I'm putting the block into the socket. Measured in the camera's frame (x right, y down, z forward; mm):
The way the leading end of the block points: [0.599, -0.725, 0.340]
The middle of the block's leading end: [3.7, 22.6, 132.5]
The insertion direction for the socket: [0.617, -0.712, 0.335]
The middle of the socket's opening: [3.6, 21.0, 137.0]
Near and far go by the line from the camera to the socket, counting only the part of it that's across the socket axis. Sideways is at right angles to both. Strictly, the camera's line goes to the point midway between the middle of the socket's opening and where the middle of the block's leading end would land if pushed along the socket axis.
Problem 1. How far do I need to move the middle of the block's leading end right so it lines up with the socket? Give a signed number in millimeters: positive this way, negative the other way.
-2

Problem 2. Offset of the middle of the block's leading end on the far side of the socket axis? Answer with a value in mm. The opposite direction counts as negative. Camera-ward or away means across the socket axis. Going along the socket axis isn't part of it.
-4

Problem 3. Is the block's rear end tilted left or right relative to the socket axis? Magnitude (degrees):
1° right
